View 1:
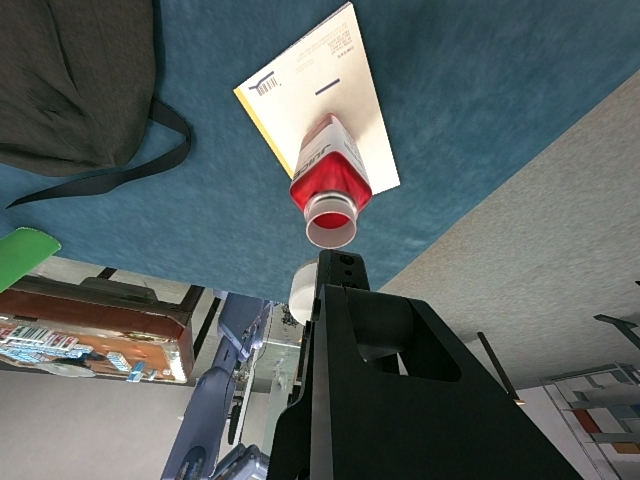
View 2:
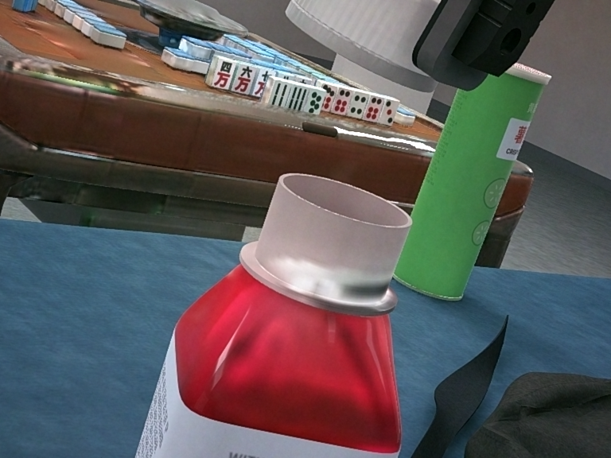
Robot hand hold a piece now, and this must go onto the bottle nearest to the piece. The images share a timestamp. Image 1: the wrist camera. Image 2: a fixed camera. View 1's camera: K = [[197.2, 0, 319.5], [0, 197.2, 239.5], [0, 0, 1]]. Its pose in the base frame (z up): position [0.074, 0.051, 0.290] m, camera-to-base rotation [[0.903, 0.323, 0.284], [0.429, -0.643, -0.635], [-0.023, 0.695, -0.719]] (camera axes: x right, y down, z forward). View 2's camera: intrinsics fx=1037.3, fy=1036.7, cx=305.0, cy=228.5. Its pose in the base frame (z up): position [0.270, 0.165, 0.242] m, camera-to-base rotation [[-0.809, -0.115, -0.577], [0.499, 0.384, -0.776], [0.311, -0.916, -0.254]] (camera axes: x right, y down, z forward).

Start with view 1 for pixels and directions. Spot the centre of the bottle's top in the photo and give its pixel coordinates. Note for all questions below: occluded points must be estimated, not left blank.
[331, 231]

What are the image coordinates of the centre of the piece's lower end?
[327, 282]

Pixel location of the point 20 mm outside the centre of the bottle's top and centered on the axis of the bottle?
[331, 253]

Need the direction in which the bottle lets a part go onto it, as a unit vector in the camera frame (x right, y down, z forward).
[0.02, -0.69, 0.72]

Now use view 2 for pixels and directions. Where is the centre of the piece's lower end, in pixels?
[359, 51]

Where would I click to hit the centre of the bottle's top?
[346, 198]

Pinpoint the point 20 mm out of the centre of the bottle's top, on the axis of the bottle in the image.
[373, 121]

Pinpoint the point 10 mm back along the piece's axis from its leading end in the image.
[379, 13]

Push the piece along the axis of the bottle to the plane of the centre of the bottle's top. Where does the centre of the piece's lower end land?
[315, 182]

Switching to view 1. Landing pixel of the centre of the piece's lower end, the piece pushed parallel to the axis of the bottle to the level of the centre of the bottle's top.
[327, 242]

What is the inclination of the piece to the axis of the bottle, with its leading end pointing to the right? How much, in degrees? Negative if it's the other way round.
0.8

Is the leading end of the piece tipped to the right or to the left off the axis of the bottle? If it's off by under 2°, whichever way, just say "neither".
neither

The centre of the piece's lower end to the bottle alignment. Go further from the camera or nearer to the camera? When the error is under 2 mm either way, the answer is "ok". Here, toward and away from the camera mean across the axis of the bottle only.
Nearer

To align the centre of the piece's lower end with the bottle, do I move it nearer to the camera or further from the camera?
Nearer

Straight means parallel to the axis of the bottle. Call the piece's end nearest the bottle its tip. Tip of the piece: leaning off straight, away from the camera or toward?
Away

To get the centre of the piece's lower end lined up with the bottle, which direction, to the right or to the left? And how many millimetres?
Right, 2.7 mm

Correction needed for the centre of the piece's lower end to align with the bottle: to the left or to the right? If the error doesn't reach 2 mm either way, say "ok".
Right
